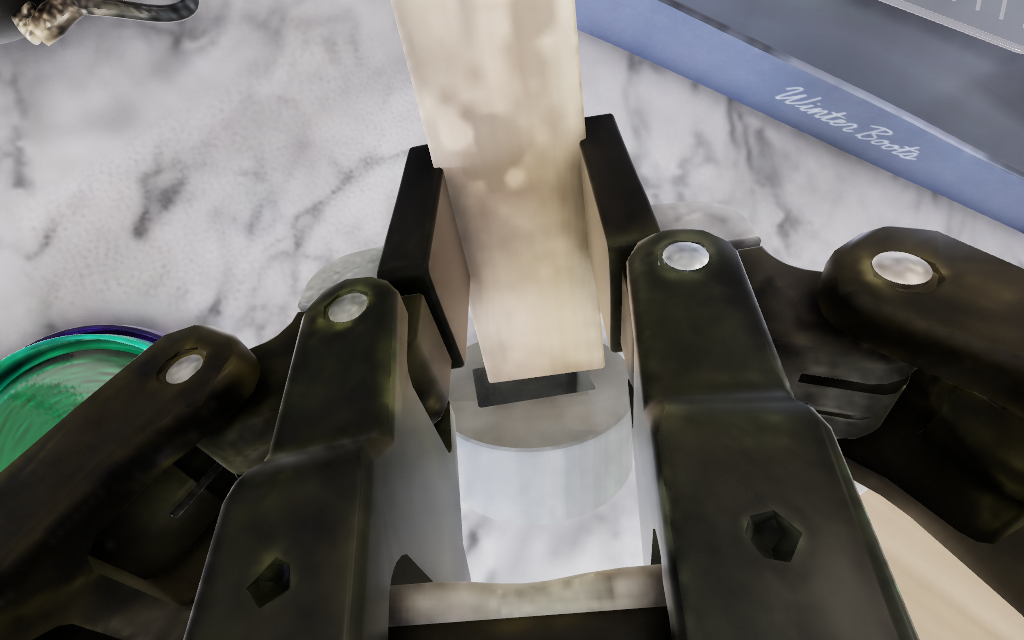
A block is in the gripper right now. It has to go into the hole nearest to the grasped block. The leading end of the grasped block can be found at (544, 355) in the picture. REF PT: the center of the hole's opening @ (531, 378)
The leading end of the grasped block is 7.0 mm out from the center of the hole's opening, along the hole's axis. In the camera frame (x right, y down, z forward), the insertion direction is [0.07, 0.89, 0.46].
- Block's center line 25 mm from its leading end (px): (528, 258)
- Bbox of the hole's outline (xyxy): [472, 353, 596, 408]
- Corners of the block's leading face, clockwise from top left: (490, 344), (595, 329), (605, 369), (489, 384)
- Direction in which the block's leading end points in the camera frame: [0.17, 0.82, 0.55]
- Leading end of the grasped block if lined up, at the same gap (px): (529, 353)
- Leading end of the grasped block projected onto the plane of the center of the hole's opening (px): (545, 381)
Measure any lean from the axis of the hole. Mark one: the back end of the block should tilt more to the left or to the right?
right
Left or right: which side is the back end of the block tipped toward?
Left
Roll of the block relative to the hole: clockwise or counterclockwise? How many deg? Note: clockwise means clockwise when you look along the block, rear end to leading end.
9.5° clockwise
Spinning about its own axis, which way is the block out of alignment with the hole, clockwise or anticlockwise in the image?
It's out clockwise.
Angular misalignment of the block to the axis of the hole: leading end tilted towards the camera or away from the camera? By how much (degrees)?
6.8° away
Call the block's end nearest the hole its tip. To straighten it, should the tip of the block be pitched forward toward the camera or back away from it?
The tip should be pitched forward toward the camera.
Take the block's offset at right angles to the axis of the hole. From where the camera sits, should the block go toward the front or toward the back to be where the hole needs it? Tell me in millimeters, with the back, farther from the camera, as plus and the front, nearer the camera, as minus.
+1.5 mm
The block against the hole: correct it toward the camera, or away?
away
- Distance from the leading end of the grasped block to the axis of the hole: 3.7 mm
